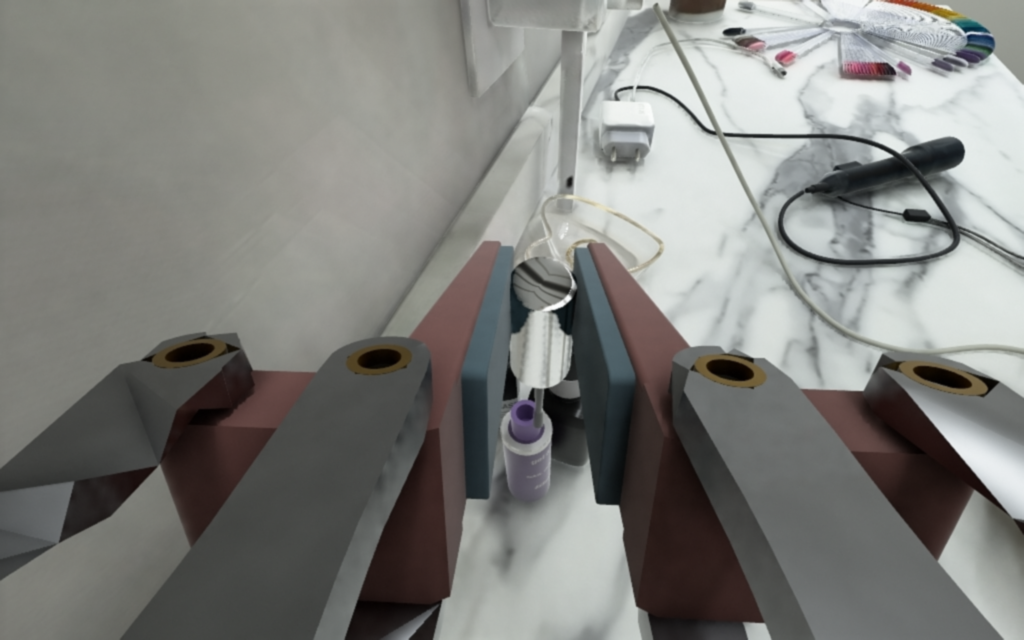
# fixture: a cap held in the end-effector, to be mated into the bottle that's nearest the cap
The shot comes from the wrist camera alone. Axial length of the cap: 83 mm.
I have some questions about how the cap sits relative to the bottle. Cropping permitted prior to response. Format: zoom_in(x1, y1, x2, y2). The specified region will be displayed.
zoom_in(480, 340, 610, 470)
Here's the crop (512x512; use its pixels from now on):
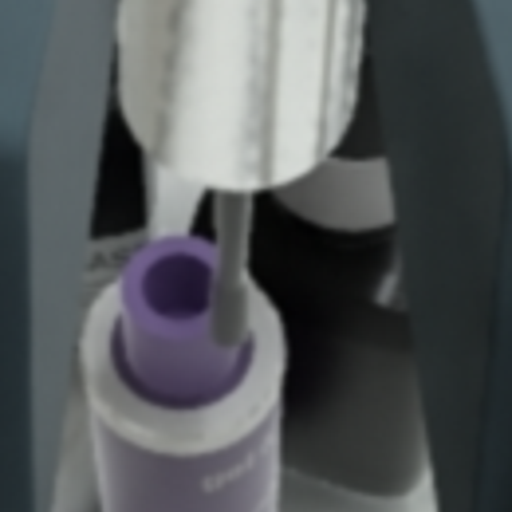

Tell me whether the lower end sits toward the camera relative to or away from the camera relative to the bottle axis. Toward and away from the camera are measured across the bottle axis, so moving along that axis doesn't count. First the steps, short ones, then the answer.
Lower end at [229, 327], bottle at [179, 286]
Gap along the axis ≈ 1.7 mm
Pushed straight in, it lands at [229, 337]
Its miss has a component of 51.7 px toward the camera
Scale that way ≈ 9.54 px/mm
Offset = 51.7 / 9.54 = 5.4 mm
Answer: toward

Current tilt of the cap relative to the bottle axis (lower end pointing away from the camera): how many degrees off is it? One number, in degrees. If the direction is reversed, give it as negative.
9

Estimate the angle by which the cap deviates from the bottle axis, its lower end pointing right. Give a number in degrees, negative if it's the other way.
-1

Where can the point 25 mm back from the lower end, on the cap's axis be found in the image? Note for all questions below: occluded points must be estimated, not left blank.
[232, 216]

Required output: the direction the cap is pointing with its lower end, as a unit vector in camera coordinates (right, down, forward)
[0.04, 0.54, 0.84]
